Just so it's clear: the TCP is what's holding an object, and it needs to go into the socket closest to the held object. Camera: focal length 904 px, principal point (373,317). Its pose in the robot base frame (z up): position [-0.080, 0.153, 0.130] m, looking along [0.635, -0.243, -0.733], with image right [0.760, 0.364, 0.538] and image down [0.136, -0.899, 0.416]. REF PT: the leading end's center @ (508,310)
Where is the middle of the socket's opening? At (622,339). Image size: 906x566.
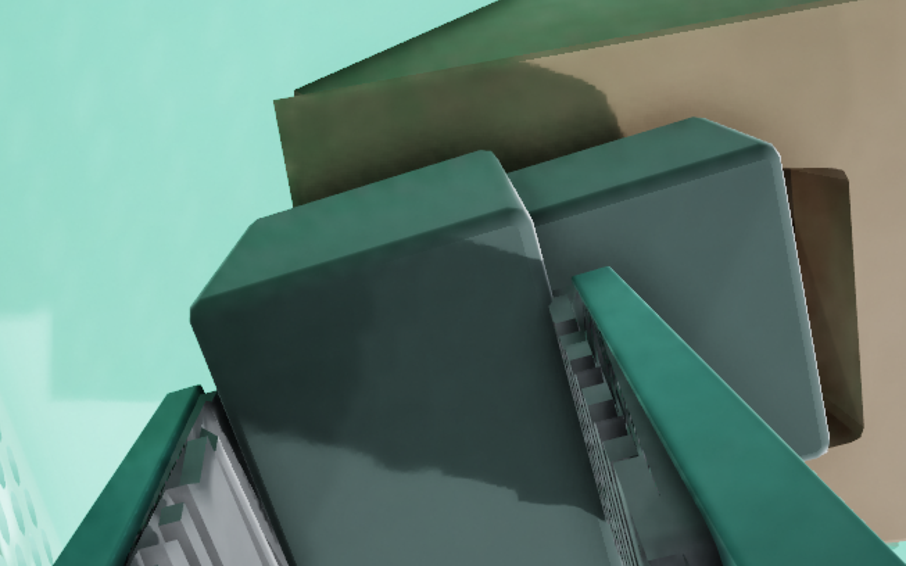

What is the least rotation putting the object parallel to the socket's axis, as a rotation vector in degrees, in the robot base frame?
[-3, -6, -3]
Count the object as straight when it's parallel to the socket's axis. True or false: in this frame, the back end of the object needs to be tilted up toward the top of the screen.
True
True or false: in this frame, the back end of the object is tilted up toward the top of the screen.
False
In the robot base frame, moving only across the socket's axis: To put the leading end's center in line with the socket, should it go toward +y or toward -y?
+y
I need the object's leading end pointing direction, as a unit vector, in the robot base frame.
[0.59, 0.08, -0.81]
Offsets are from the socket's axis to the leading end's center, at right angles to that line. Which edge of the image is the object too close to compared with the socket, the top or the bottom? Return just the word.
top
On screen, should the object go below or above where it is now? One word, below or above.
below
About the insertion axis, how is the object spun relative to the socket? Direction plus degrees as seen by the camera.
CCW 7°
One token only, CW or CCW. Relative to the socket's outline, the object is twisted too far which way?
CCW
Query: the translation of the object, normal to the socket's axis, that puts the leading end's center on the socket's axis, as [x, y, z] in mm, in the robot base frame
[12.9, 1.5, 11.5]
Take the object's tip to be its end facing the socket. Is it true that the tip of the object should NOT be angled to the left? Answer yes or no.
yes
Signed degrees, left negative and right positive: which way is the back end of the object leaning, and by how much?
+4°
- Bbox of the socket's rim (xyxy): [382, 168, 861, 516]
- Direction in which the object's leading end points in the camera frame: [0.04, -0.33, 0.94]
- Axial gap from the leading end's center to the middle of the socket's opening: 5 mm
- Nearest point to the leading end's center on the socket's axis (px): (628,347)
